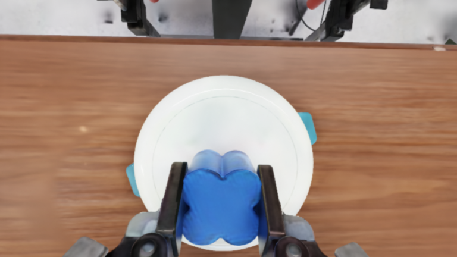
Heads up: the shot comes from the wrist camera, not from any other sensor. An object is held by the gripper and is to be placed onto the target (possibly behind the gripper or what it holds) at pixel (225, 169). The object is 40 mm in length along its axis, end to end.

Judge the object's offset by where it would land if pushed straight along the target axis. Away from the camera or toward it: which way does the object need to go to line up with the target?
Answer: toward
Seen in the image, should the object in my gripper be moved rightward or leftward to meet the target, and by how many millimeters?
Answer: Rightward, 3.3 mm
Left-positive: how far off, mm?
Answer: 3.3 mm
